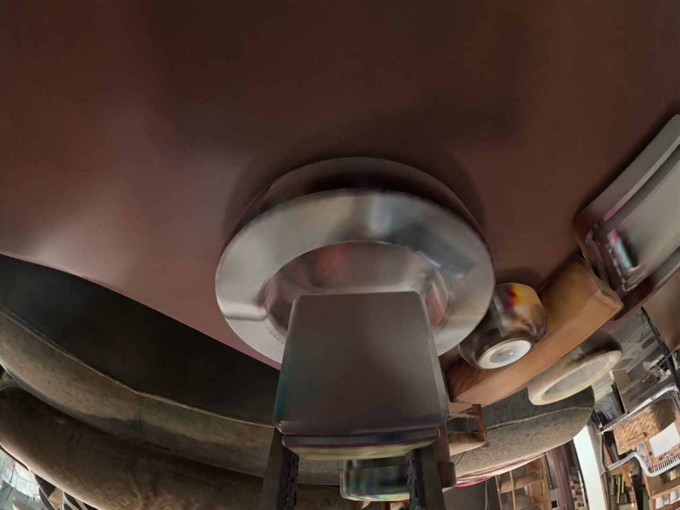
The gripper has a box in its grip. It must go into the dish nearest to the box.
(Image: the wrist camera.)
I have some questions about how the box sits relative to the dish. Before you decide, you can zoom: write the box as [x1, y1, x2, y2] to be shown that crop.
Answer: [110, 100, 520, 510]
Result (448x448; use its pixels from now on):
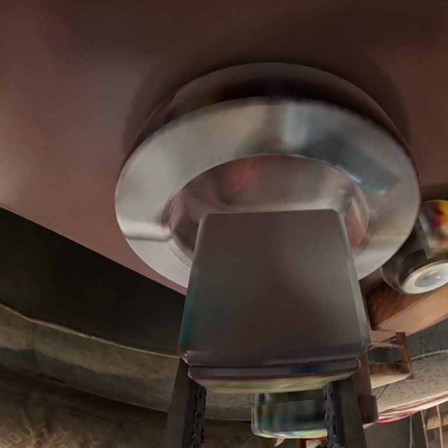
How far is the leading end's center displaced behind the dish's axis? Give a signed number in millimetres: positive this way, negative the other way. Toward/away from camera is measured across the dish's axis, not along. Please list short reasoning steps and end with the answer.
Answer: Leading end at (269, 248), dish at (269, 238)
Gap along the axis ≈ 11.6 mm
Pushed straight in, it lands at (268, 228)
Its miss has a component of 9.9 px toward the viewer
Scale that way ≈ 1.22 px/mm
Offset = 9.9 / 1.22 = 8.1 mm
Answer: -8.1
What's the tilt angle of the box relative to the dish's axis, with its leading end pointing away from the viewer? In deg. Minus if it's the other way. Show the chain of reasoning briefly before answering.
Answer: If it were straight, the box would be seen about 55° from end-on
It's seen about 60° from end-on
Its tail end leans 60 - 55 = 5° away from the viewer, so its leading end points toward the viewer
Answer: -5
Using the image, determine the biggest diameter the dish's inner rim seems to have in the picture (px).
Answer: 213 px
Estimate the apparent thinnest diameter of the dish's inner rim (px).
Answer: 133 px
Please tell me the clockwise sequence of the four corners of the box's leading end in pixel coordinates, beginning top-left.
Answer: (204, 210), (333, 203), (316, 273), (224, 278)
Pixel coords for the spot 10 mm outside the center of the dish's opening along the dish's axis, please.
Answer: (270, 255)
